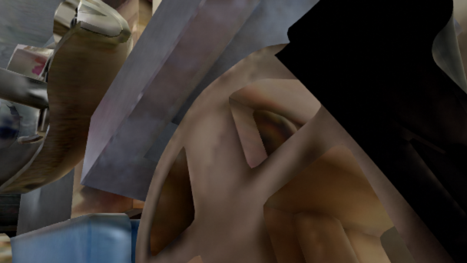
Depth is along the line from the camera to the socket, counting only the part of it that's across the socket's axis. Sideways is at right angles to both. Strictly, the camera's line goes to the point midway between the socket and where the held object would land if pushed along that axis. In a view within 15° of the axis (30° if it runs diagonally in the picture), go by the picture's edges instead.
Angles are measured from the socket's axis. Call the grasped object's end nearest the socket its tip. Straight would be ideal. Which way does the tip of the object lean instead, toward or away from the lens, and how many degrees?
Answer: Toward the lens, 6°
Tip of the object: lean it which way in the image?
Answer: Left
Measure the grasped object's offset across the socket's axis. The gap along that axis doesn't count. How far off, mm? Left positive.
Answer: 5 mm
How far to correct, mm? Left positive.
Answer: -5 mm
